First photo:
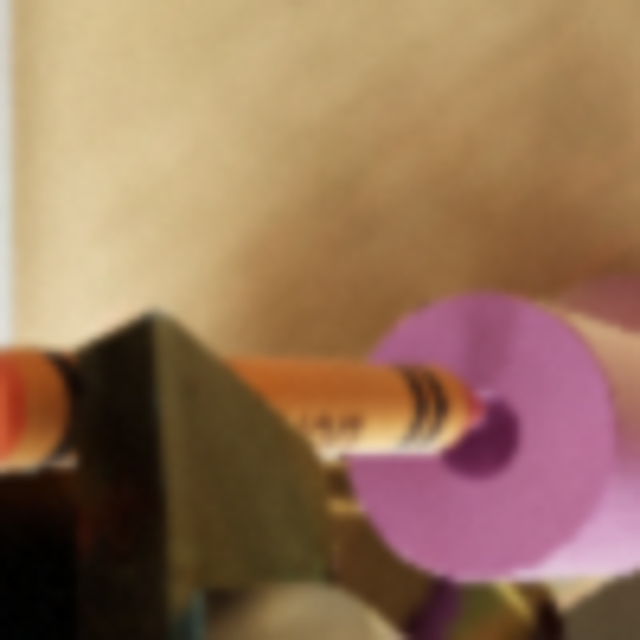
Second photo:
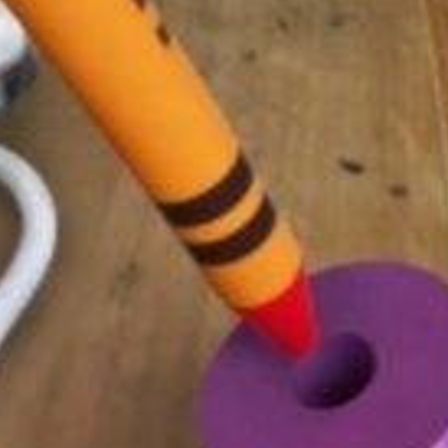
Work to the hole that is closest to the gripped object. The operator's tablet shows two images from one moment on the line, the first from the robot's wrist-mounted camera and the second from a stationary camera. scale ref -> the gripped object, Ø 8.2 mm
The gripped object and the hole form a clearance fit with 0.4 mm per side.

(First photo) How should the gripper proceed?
Swing the gripped object's rear end 3.5° toward the top of the picture and 2.1° to the near side, pivoting on its leading end. Shift the gripped object 2.6 mm toward the bottom of the picture. Then guide it straight in.
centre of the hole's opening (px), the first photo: (477, 435)
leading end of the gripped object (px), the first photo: (470, 407)
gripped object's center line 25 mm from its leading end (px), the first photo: (367, 407)
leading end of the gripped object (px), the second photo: (302, 346)
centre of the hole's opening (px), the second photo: (332, 370)
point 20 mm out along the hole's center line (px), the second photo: (245, 214)
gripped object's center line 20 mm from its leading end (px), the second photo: (212, 198)
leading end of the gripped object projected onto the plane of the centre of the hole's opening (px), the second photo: (311, 362)
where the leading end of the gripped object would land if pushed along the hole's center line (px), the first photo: (477, 409)
